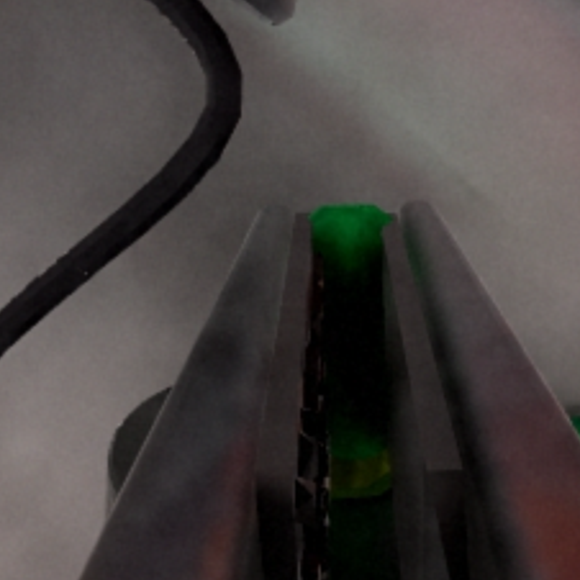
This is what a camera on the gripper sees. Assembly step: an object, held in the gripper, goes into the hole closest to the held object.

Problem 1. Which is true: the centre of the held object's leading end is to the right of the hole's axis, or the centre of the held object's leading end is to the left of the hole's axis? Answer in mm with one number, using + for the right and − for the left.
3.7

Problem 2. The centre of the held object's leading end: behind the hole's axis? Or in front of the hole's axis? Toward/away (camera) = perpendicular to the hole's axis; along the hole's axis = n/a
In front

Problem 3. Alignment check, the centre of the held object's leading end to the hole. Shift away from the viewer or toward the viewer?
Away

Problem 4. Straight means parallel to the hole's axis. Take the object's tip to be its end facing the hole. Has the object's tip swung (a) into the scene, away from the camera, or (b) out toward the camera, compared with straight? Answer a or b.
b

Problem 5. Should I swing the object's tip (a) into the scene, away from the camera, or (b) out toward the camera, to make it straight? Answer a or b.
a

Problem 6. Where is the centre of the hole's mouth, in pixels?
(324, 452)

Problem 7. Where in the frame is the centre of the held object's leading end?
(355, 449)

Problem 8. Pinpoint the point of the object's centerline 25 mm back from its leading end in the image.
(348, 238)

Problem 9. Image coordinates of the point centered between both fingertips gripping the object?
(351, 309)

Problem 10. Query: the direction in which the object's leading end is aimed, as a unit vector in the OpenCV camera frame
[0.03, 0.98, 0.21]

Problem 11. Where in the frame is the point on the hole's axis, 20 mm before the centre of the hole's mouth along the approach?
(349, 299)

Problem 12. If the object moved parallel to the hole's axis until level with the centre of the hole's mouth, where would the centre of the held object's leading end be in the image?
(351, 469)

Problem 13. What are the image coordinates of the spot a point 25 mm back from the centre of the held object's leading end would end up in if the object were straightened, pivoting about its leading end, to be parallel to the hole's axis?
(392, 246)
